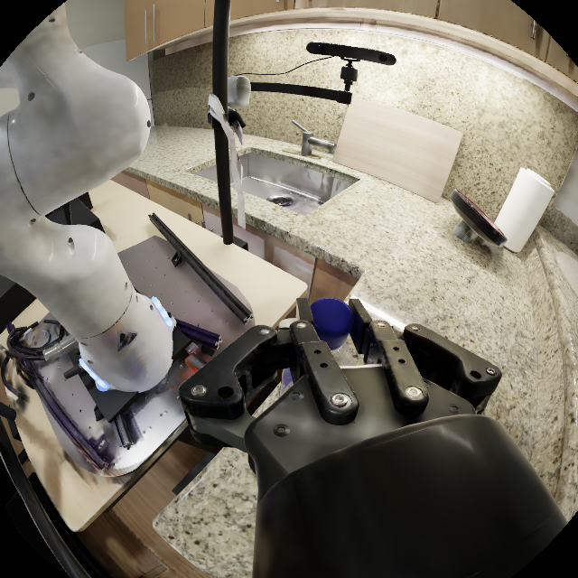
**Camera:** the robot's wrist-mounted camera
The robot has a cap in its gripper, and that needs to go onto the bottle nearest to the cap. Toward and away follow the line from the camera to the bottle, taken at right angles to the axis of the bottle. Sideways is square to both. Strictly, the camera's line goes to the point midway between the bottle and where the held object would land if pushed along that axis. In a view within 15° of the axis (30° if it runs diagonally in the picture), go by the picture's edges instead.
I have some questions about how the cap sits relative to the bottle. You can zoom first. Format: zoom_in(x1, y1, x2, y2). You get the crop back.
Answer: zoom_in(260, 300, 360, 400)
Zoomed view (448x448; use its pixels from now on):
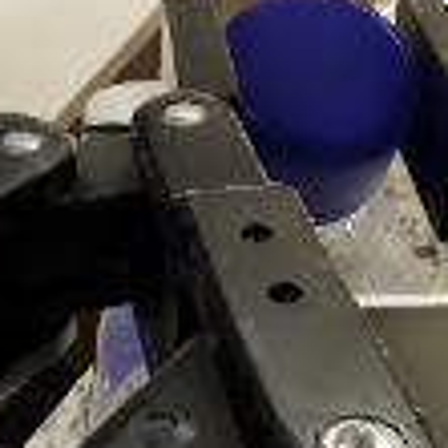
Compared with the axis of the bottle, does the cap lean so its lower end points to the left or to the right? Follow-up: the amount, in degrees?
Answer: 0°
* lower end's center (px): (295, 142)
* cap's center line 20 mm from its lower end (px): (317, 71)
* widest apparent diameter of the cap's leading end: 191 px
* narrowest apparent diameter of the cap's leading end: 163 px
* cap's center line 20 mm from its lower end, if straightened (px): (320, 67)
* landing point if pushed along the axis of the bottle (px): (277, 195)
